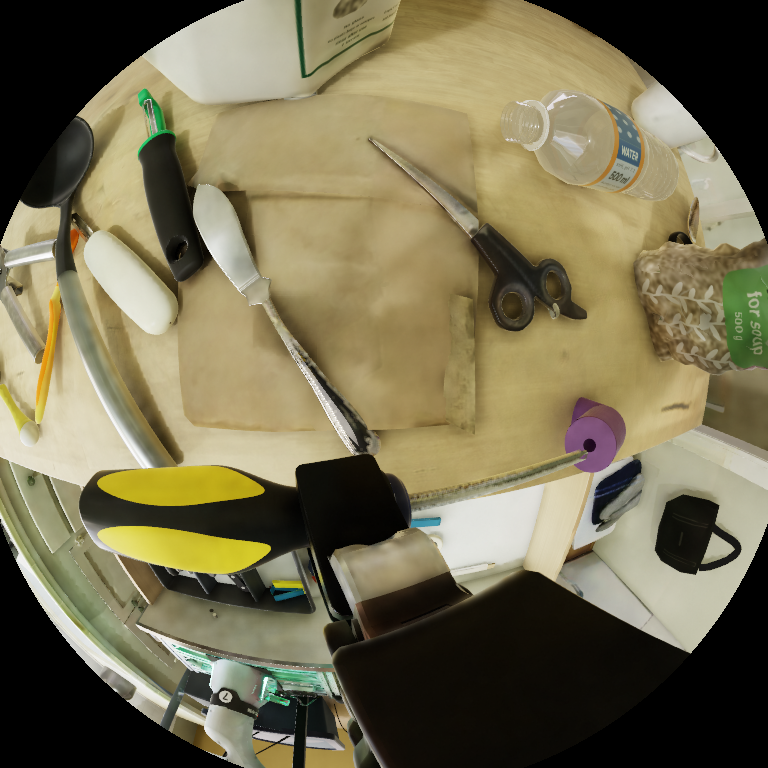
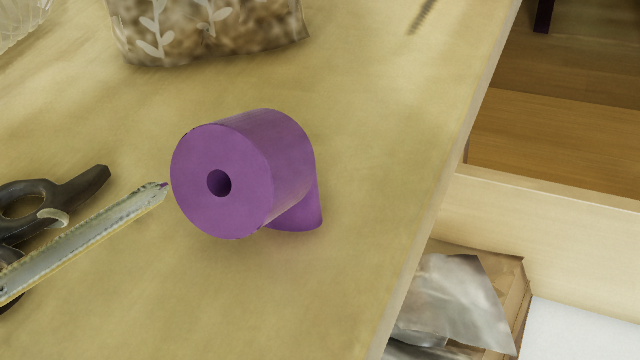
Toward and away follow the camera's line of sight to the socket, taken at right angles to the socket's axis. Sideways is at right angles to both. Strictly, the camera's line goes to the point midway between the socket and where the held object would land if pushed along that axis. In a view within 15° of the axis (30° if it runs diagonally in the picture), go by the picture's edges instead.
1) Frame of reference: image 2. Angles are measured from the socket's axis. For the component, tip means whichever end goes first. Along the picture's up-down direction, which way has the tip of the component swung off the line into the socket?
Upward
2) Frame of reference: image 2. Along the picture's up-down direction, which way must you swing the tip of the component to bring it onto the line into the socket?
Downward
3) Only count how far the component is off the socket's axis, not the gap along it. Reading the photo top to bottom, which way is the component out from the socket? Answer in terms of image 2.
Toward the top
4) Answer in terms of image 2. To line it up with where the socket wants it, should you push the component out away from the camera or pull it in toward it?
Pull in
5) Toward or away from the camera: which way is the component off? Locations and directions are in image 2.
Away from the camera
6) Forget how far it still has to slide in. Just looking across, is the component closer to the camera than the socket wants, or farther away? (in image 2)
farther away
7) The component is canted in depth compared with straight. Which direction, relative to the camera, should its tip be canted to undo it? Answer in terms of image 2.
Away from the camera
